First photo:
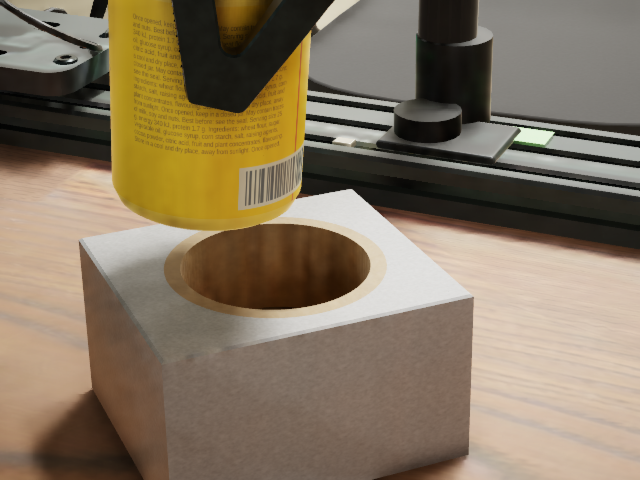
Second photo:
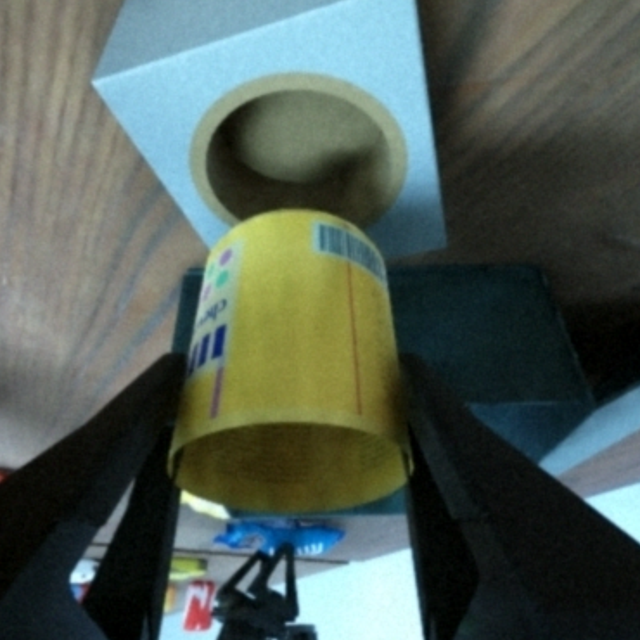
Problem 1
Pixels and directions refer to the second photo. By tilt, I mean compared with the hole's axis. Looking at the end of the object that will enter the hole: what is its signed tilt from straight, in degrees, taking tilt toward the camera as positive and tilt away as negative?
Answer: -4°
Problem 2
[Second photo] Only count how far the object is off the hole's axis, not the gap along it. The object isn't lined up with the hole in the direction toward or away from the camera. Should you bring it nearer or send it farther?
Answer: Nearer
